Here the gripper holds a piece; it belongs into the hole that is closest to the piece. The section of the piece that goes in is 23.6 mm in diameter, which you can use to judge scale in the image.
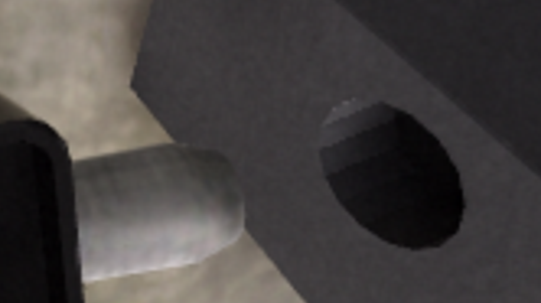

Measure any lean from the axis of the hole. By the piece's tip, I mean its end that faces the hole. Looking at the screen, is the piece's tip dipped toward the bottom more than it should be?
Yes
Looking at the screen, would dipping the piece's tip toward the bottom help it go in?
No
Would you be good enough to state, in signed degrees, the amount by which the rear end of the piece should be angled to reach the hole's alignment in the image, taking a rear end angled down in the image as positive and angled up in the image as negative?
+13°
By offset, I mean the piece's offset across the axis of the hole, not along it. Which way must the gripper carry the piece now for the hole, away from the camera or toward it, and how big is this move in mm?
Toward the camera, 7.1 mm.
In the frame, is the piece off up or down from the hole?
up
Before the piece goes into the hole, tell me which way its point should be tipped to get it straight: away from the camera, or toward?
Away
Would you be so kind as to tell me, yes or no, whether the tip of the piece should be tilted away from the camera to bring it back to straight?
Yes
